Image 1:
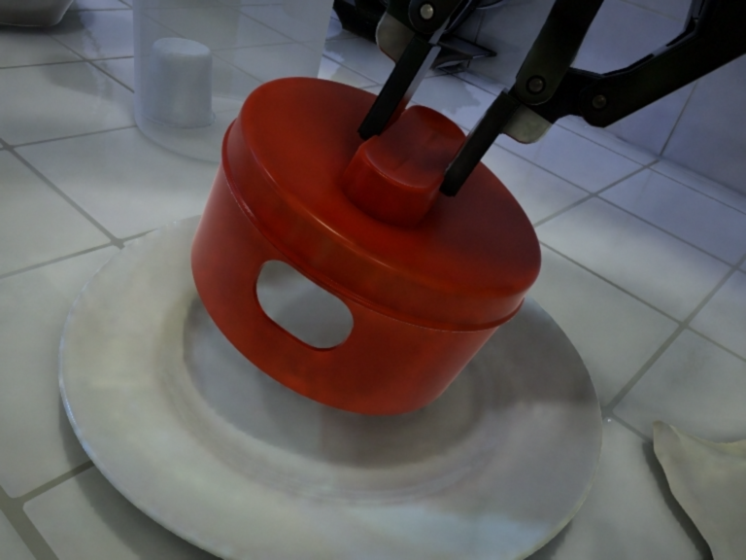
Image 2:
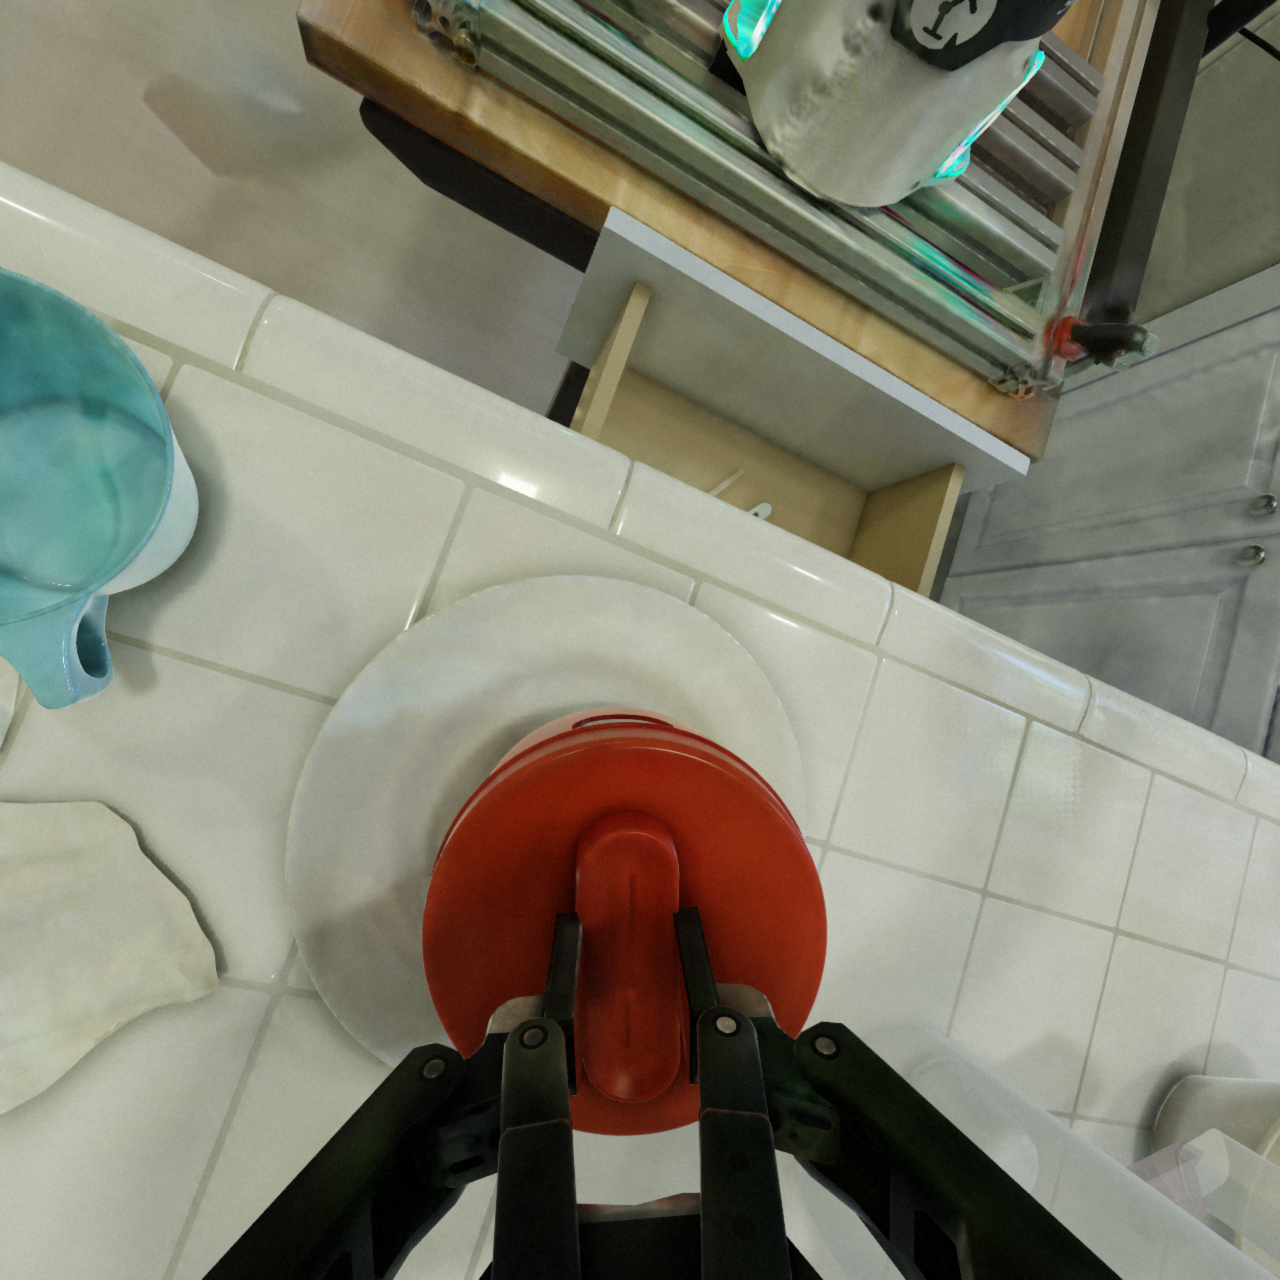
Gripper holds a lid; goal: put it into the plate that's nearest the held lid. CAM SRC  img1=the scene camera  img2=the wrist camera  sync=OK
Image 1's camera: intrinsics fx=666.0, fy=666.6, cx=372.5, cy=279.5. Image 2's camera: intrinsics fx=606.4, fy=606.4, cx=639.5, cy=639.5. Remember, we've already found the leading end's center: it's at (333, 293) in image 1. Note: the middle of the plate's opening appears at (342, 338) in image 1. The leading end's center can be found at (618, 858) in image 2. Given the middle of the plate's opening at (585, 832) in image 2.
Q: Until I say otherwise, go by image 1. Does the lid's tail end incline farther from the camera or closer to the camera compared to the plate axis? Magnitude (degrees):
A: 1° closer
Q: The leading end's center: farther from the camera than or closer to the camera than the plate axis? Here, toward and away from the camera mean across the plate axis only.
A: farther
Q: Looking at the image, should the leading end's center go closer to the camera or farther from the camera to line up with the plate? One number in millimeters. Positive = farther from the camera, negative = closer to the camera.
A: -9.2
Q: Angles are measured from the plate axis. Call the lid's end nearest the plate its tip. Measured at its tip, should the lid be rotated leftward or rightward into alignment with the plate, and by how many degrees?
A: Rightward, 14°
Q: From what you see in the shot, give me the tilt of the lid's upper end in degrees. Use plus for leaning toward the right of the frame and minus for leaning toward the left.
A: 14°
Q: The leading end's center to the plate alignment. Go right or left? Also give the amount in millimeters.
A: 7.5 mm right
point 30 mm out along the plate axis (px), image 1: (356, 279)
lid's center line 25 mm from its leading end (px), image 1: (360, 248)
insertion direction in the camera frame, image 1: [-0.22, 0.80, 0.56]
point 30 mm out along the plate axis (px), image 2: (604, 857)
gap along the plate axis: 14.5 mm
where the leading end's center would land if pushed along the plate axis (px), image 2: (609, 847)
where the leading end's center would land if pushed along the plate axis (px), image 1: (327, 320)
